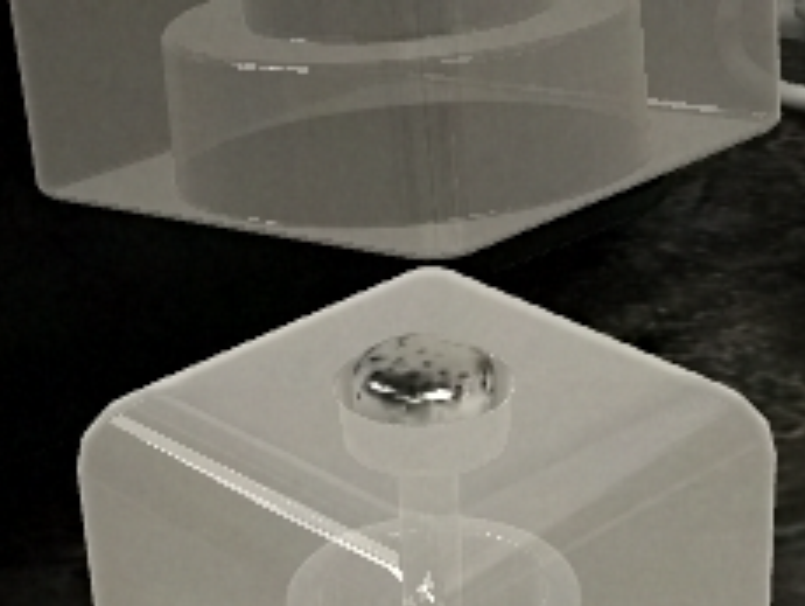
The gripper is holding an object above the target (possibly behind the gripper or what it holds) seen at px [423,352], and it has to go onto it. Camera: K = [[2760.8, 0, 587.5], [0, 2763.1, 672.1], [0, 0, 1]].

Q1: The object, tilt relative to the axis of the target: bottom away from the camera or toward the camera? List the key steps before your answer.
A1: If it were straight, the object would be seen about 67° from end-on
It's seen about 76° from end-on
Its top leans 76 - 67 = 9° away from the camera, so its bottom points toward the camera
Final answer: toward
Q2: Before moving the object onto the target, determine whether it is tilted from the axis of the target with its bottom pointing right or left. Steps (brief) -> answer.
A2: Bottom at (414, 160)
10 mm back along its center line: (403, 43)
If it were straight, that would be at (409, 48)
The difference has a component of 5.8 px left
At about 11.97 px/mm, that's 5.8 / 11.97 = 0.5 mm
Its top leans asin(0.5 / 10) = 3° that way, so its bottom points right
Final answer: right
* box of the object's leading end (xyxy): [22, 76, 796, 269]
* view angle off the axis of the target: 63 degrees
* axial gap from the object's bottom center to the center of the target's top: 18.2 mm
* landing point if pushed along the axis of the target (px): (422, 351)
